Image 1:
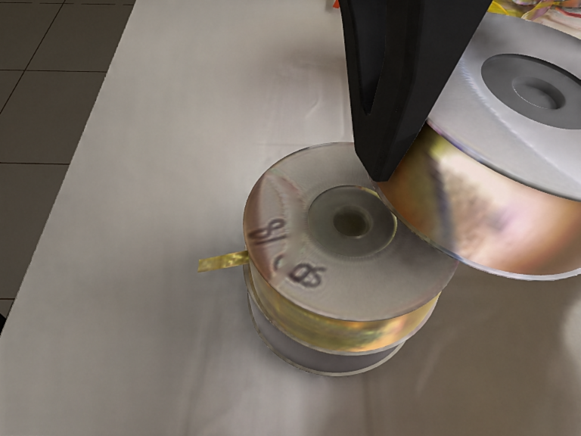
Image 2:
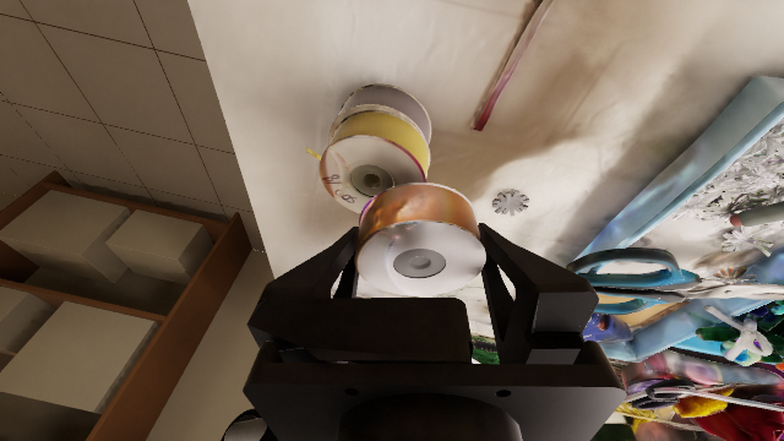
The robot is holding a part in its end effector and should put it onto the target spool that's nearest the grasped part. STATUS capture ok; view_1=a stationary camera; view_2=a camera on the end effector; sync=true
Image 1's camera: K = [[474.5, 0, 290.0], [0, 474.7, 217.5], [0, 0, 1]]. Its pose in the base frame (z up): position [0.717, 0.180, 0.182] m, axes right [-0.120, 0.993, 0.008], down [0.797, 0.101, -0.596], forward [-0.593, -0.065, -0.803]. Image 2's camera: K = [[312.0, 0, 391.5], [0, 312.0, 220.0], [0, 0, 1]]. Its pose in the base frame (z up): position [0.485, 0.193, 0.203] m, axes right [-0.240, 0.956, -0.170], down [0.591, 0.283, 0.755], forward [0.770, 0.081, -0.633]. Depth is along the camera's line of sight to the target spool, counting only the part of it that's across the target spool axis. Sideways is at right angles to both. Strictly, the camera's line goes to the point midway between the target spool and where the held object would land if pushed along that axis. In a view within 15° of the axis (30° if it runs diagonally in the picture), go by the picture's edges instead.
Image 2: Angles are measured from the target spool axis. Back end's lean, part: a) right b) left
a
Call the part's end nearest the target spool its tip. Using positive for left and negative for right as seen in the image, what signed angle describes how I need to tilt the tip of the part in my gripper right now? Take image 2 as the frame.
-9°
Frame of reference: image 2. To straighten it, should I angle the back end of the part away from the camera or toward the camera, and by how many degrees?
Away from the camera, 3 degrees
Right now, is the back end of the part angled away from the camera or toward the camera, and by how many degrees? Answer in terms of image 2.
Toward the camera, 3 degrees
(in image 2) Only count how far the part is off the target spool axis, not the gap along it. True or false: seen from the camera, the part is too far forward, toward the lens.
False
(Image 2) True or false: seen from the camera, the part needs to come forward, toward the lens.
True
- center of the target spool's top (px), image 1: [352, 218]
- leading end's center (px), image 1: [485, 171]
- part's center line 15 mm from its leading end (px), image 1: [514, 128]
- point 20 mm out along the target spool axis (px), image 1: [360, 176]
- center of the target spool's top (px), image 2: [372, 181]
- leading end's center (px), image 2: [417, 226]
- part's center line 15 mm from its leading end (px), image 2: [418, 247]
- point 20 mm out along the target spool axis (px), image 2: [364, 204]
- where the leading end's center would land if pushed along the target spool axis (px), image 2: [422, 195]
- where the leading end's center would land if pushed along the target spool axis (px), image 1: [458, 226]
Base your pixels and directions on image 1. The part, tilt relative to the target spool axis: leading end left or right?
left
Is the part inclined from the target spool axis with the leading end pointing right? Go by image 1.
no
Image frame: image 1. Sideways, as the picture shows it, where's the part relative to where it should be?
Too far right
